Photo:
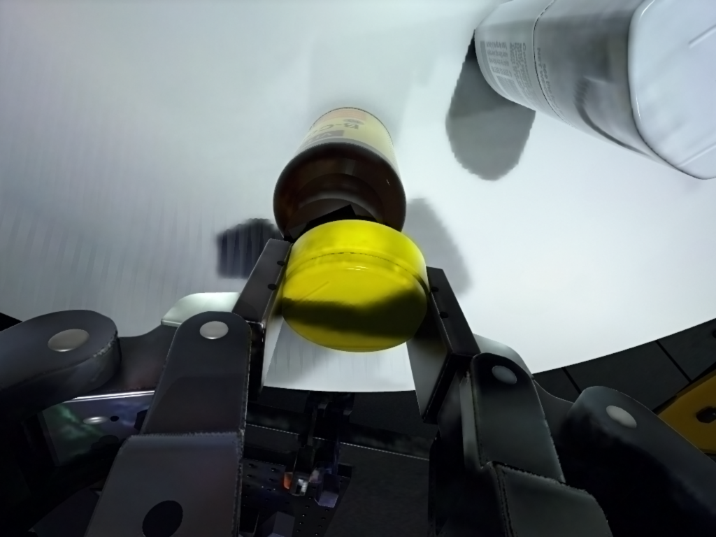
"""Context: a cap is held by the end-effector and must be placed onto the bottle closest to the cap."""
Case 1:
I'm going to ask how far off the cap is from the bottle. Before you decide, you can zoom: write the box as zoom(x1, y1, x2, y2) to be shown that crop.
zoom(260, 120, 500, 360)
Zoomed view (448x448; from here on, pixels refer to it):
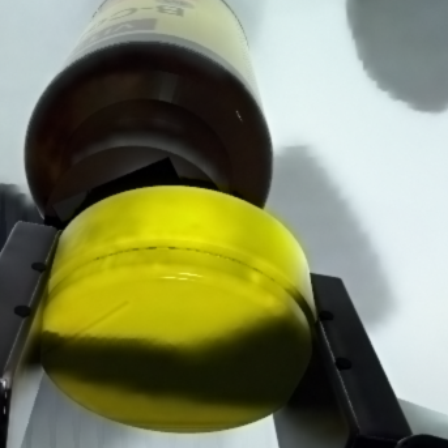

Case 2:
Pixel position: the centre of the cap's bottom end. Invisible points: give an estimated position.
x=179, y=286

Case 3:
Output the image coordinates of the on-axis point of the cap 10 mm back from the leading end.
x=174, y=337

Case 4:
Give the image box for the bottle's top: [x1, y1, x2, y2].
[43, 145, 232, 310]

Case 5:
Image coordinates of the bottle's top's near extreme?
x=145, y=145

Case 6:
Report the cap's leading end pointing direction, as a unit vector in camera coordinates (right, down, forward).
[0.07, -0.73, 0.68]

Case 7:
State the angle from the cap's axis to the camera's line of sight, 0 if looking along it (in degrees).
48.1 deg

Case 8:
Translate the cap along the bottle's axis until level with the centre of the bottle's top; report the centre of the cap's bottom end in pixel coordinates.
x=181, y=252

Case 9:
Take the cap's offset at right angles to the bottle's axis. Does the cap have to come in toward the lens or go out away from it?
in

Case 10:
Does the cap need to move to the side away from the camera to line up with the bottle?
No

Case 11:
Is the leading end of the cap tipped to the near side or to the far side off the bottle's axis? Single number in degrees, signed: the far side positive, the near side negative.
-14.1

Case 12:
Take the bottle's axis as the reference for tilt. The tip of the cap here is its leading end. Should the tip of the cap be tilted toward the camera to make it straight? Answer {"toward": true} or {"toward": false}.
{"toward": false}

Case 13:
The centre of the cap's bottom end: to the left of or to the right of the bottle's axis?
right

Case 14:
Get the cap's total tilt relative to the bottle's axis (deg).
14.1 deg
